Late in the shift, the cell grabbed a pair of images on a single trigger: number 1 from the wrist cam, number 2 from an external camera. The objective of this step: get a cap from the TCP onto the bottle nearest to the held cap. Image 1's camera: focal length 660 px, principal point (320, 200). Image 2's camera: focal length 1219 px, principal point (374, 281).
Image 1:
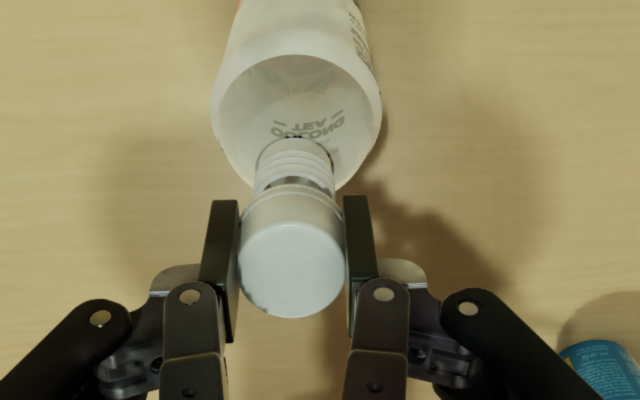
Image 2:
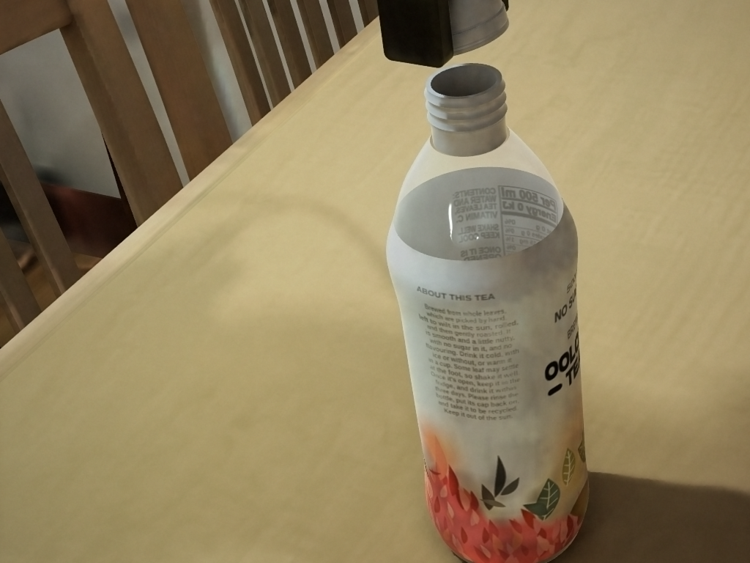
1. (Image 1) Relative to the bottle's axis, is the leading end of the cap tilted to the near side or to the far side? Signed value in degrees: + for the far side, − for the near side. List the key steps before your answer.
If it were straight, the cap would be seen about 37° from end-on
It's seen about 26° from end-on
Its back end leans 37 - 26 = 11° to the near side, so its leading end points to the far side
=> 11
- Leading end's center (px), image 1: (292, 234)
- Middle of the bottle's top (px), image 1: (293, 204)
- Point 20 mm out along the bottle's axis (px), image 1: (292, 244)
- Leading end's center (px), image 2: (459, 37)
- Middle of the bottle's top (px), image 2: (463, 80)
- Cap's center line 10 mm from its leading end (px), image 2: (451, 8)
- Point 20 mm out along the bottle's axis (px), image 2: (457, 23)
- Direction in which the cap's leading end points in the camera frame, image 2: [0.29, 0.84, 0.46]
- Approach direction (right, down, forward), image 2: [0.14, 0.80, 0.58]
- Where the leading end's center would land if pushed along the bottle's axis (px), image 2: (463, 80)
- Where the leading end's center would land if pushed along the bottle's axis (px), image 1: (293, 205)

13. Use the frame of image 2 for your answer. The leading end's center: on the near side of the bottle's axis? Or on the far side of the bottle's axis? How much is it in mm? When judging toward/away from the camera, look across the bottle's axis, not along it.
Near side, 0.1 mm
